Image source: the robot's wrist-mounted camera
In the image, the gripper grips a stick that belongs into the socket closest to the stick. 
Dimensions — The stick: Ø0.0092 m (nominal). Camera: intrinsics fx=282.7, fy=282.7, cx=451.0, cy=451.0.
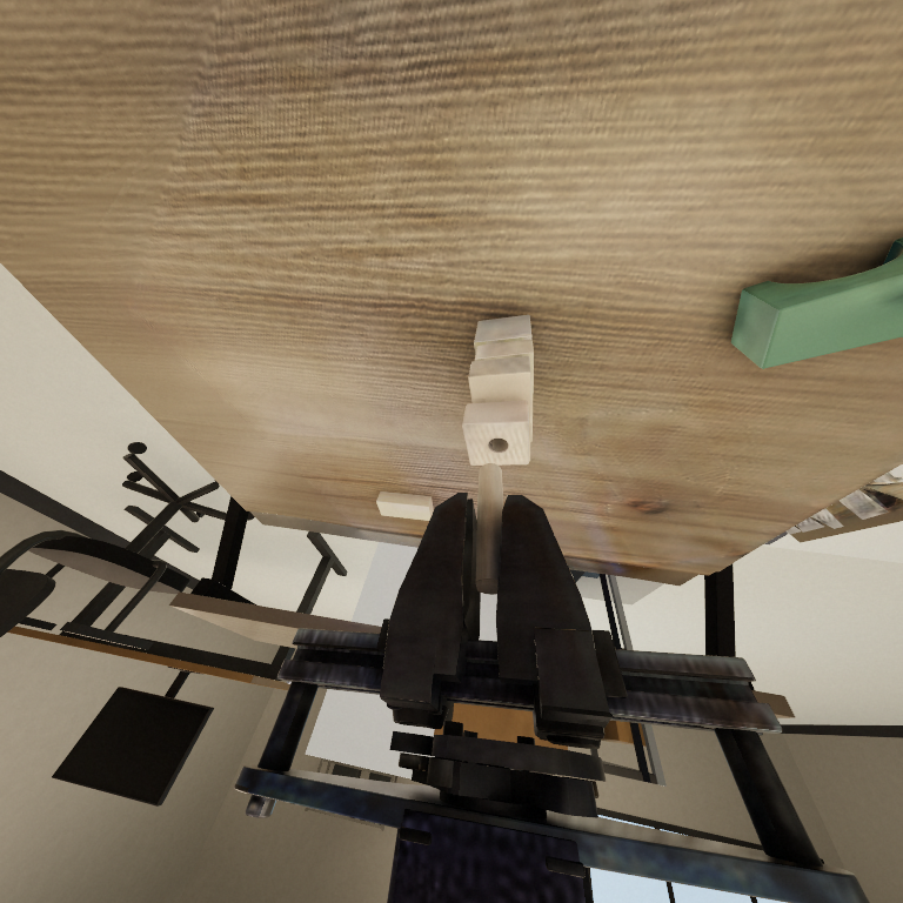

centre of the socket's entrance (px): (498, 446)
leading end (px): (490, 471)
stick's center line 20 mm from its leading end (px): (490, 509)
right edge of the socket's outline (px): (508, 446)
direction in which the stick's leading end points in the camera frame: [0.11, -0.63, 0.77]
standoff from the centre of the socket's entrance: 24 mm
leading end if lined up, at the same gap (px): (496, 484)
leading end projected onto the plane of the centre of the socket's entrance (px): (493, 432)
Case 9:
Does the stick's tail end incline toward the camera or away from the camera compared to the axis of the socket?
toward
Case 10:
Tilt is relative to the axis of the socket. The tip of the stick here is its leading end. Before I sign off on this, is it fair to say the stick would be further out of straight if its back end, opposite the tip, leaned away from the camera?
No
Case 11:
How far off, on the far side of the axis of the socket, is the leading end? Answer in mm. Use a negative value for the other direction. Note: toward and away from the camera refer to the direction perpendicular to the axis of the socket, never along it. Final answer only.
-9
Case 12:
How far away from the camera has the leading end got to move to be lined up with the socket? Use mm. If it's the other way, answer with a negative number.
9
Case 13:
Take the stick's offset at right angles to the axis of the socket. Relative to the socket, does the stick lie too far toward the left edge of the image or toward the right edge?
It lies too far toward the left edge.
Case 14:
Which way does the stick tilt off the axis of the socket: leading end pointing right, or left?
left
